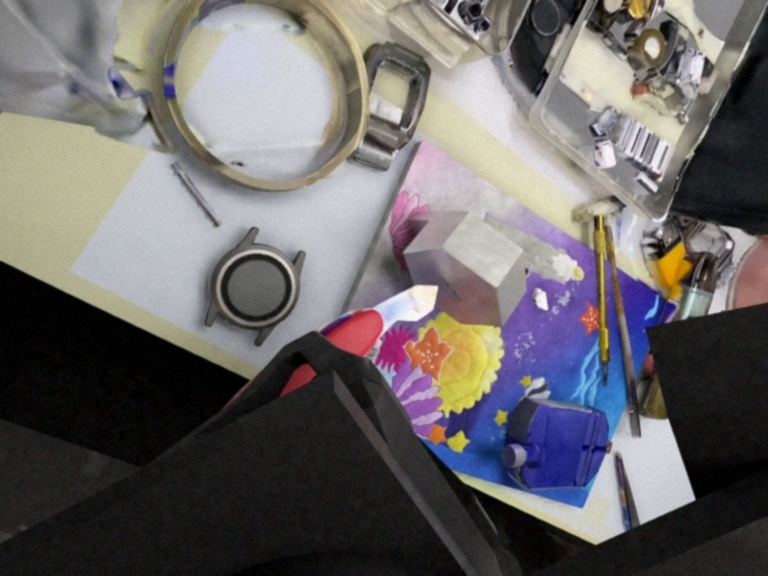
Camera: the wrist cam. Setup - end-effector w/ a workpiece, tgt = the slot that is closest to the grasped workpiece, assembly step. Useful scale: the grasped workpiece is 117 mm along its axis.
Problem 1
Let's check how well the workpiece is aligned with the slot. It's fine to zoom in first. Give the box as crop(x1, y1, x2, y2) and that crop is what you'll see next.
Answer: crop(340, 210, 500, 370)
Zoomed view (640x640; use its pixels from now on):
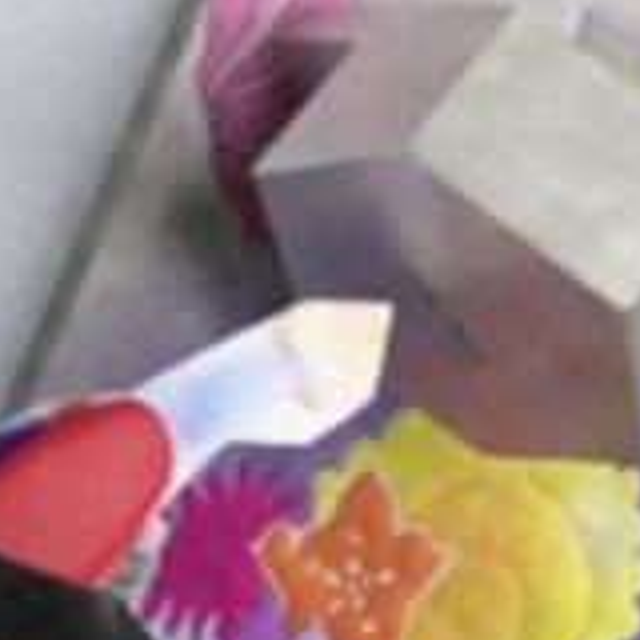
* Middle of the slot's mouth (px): (446, 318)
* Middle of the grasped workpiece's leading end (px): (391, 305)
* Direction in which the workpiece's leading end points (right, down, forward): [0.74, -0.54, 0.39]
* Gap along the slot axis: 4.0 mm
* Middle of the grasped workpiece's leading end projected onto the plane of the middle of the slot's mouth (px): (411, 279)
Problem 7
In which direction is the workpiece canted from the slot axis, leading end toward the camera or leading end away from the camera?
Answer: Away
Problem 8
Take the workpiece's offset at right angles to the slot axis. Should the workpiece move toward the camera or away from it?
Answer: away
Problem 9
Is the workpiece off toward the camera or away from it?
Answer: toward
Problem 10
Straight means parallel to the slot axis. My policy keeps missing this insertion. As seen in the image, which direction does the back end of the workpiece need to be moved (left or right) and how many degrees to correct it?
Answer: Right, 13 degrees
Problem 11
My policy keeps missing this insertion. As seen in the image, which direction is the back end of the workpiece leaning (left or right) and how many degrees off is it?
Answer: Left, 13 degrees
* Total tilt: 13°
